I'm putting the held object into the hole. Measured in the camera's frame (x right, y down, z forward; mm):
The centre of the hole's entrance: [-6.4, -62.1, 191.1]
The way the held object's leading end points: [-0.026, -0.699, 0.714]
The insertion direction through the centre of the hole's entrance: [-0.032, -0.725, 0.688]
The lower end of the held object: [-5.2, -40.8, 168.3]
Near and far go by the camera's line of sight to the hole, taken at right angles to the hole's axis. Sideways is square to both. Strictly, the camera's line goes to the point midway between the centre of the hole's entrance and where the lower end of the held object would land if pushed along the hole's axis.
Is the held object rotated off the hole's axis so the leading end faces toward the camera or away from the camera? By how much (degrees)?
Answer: Away, 2°
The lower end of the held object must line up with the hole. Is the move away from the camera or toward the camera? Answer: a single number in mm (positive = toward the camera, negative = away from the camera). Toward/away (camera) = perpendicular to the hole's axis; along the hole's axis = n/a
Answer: -2.0
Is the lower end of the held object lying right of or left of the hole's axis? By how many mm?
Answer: Right, 0.1 mm
